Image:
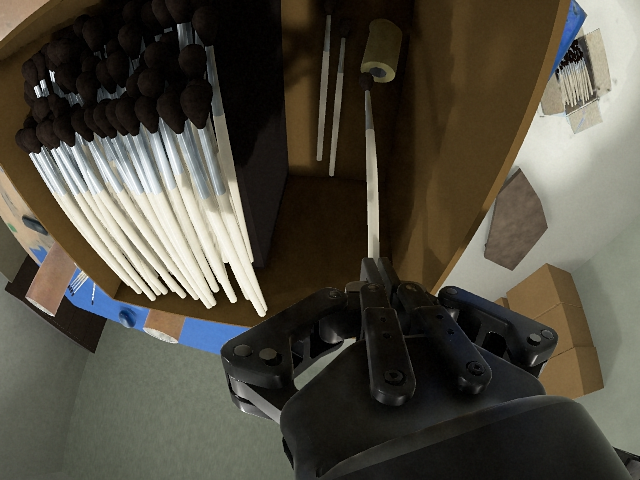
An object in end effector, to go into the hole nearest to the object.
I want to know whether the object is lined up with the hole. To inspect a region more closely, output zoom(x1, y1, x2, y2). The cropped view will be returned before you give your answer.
zoom(320, 30, 420, 130)
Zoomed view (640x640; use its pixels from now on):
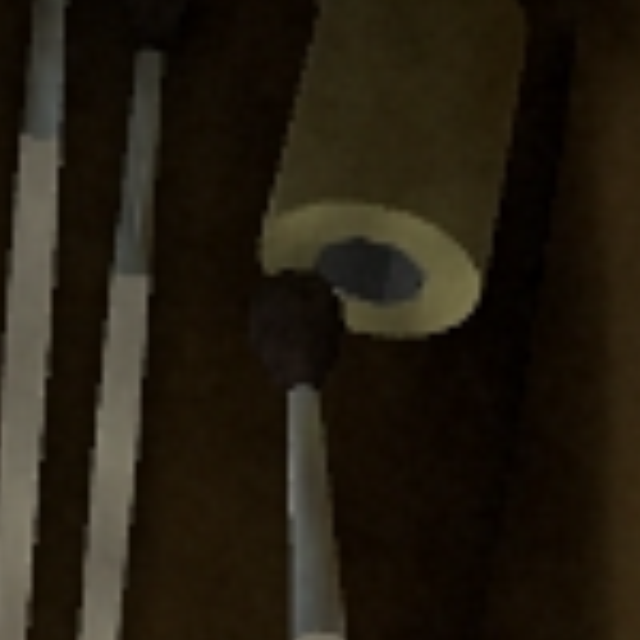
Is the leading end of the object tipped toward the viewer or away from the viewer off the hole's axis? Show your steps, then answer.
If it were straight, the object would be seen about 54° from end-on
It's seen about 45° from end-on
Its back end leans 54 - 45 = 9° toward the viewer, so its leading end points away from the viewer
=> Away
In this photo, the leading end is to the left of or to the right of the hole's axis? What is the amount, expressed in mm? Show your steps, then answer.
Leading end at (293, 284), hole at (370, 272)
Gap along the axis ≈ 3.7 mm
Pushed straight in, it lands at (298, 263)
Its miss has a component of 72.0 px to the left
Scale that way ≈ 7.88 px/mm
Offset = 72.0 / 7.88 = 9.1 mm
=> 9.1 mm left
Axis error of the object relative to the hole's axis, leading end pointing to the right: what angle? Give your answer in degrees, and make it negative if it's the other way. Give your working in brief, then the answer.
Leading end at (293, 284)
30 mm back along its center line: (307, 457)
If it were straight, that would be at (247, 472)
The difference has a component of 54.4 px to the right
At about 8.39 px/mm, that's 54.4 / 8.39 = 6.5 mm
Its back end leans asin(6.5 / 30) = 13° that way, so its leading end points to the left
=> -13
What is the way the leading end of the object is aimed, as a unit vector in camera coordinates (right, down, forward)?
[0.03, -0.98, 0.19]
